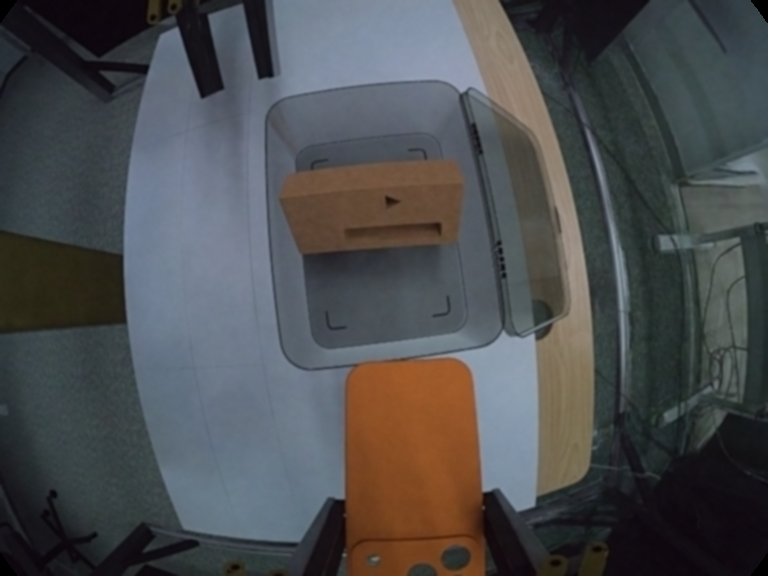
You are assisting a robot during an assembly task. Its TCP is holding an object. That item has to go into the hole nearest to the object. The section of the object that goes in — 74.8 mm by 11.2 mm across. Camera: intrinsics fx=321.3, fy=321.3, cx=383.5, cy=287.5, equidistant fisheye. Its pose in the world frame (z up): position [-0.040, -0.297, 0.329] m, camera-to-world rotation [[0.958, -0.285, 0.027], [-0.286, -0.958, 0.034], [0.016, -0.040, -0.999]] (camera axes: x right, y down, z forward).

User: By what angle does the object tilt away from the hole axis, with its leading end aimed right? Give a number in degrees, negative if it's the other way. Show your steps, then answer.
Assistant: Leading end at (408, 361)
50 mm back along its center line: (412, 444)
If it were straight, that would be at (413, 443)
The difference has a component of 0.9 px left
At about 1.81 px/mm, that's 0.9 / 1.81 = 0.5 mm
Its rear end leans asin(0.5 / 50) = 1° that way, so its leading end points right
So: 1

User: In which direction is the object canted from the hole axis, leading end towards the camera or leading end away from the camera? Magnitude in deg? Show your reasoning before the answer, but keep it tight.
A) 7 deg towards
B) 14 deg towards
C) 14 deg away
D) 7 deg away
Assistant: If it were straight, the object would be seen about 66° from end-on
It's seen about 73° from end-on
Its rear end leans 73 - 66 = 7° away from the camera, so its leading end points towards the camera
So: A

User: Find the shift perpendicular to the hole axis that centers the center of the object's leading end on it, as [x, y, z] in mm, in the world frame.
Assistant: [-5.0, -0.4, -2.5]

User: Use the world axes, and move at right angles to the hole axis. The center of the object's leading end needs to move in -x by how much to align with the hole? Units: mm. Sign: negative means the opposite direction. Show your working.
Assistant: Move right ≈ -5.0 mm, along [0.97, -0.23, 0.07]
Move away from the camera ≈ 2.6 mm, along [-0.07, -0.57, -0.82]
x: -5.0 × 0.97 + 2.6 × -0.07 = -5.0 mm
So: 5.0

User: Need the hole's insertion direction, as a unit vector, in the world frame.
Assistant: [0.22, 0.79, -0.57]

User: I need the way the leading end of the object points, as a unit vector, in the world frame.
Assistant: [0.24, 0.85, -0.46]

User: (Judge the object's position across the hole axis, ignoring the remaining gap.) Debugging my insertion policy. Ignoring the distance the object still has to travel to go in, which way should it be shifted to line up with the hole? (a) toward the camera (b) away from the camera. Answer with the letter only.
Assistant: b

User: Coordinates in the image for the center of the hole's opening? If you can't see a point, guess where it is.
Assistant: (393, 232)

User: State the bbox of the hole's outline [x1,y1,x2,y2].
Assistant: [343, 222, 442, 243]

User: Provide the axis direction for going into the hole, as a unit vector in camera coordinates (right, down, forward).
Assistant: [-0.02, -0.80, 0.60]

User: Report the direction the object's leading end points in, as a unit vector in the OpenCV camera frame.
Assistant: [-0.02, -0.87, 0.50]

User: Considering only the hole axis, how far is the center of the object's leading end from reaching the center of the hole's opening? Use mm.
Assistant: 114.9 mm

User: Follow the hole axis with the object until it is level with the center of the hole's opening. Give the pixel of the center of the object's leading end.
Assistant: (399, 229)
